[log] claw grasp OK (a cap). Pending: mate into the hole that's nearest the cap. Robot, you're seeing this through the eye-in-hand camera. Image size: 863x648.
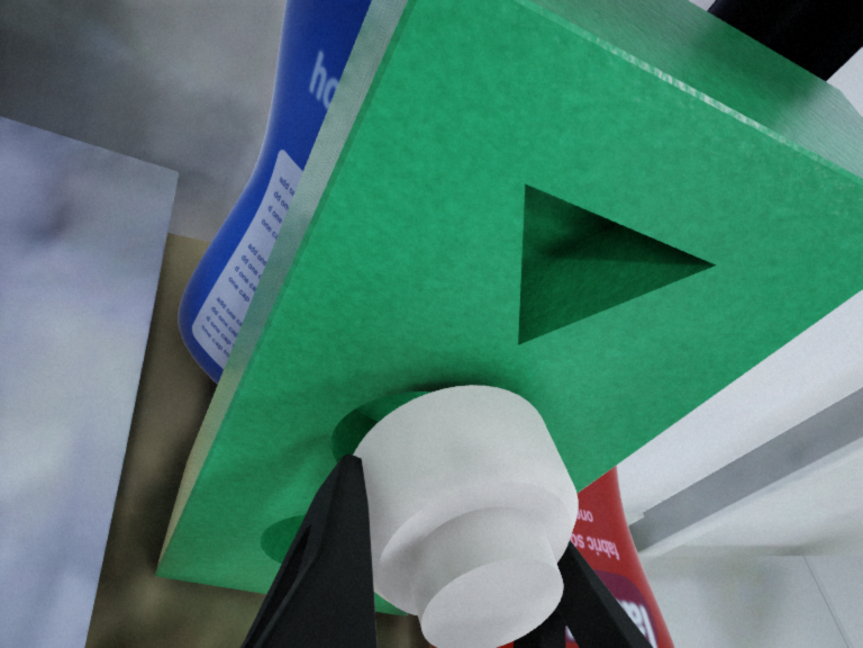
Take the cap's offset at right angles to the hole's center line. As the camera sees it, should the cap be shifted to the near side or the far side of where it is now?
the far side

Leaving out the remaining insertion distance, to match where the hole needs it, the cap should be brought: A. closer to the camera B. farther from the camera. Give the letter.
B

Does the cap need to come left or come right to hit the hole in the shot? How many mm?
Left, 5.8 mm

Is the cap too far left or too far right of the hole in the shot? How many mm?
Right, 5.8 mm

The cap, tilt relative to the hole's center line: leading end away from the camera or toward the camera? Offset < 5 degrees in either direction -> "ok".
away

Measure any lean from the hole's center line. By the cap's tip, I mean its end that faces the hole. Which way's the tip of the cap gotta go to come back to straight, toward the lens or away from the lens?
Toward

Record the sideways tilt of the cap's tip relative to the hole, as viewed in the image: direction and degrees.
Left, 12°

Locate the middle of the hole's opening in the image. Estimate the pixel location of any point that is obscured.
(423, 448)

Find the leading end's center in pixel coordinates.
(448, 469)

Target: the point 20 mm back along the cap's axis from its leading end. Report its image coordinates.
(472, 545)

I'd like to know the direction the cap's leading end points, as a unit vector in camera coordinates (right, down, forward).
[-0.21, -0.56, 0.81]

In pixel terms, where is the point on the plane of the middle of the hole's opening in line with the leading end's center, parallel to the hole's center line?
(448, 416)

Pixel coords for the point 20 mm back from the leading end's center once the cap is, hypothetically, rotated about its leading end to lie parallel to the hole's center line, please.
(450, 560)
